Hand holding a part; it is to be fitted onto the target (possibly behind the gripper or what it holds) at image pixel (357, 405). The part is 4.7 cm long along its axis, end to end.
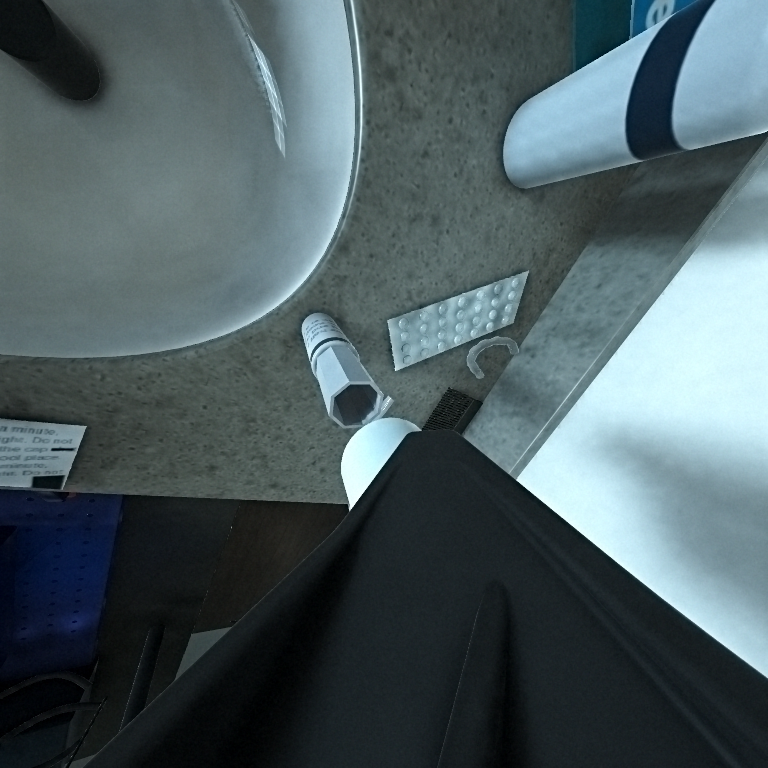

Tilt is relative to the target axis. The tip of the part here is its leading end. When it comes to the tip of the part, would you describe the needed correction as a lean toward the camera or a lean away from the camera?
Toward
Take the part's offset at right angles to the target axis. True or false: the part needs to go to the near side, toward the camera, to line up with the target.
True
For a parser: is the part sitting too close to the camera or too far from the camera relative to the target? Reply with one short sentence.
It is too far from the camera.
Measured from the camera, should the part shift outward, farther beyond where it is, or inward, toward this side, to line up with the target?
Inward
